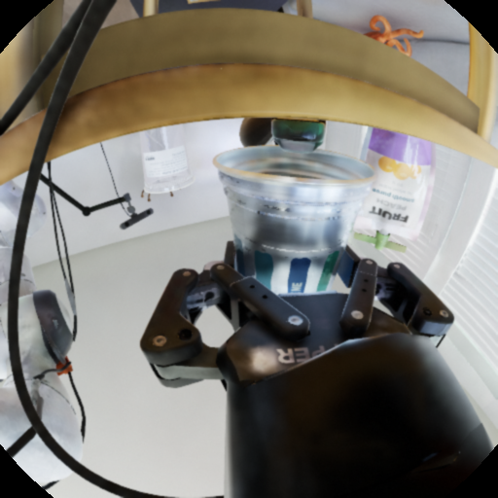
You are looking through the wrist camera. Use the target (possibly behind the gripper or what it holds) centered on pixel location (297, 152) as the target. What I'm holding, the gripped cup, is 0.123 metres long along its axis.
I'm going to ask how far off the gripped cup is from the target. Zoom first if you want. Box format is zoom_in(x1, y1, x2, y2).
zoom_in(180, 40, 470, 330)
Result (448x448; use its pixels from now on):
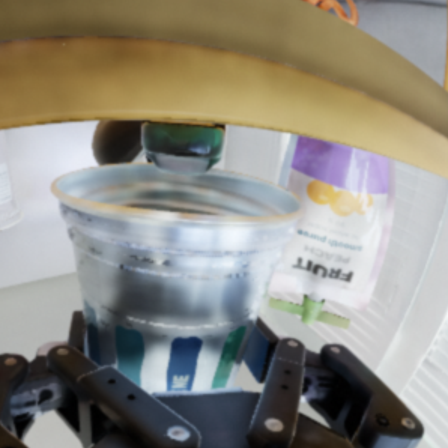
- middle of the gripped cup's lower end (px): [179, 179]
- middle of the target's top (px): [181, 173]
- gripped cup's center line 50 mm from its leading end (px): [170, 293]
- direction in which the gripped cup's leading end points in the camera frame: [-0.01, -0.82, -0.58]
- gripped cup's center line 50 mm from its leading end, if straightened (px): [171, 292]
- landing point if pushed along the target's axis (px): [179, 174]
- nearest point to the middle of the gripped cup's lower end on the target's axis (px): [181, 178]

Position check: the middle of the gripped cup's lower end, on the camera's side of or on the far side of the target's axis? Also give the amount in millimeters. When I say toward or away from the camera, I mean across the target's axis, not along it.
Can't tell exactly from this view: somewhere between 11 mm to the camera's side and 3 mm to the far side. I'd look again from closer, or from another side.

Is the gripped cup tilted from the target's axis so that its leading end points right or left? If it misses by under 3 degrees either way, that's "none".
none

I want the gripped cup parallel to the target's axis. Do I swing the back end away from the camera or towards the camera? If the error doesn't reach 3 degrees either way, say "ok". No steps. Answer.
ok

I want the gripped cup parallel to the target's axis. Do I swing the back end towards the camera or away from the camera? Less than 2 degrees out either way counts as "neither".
neither
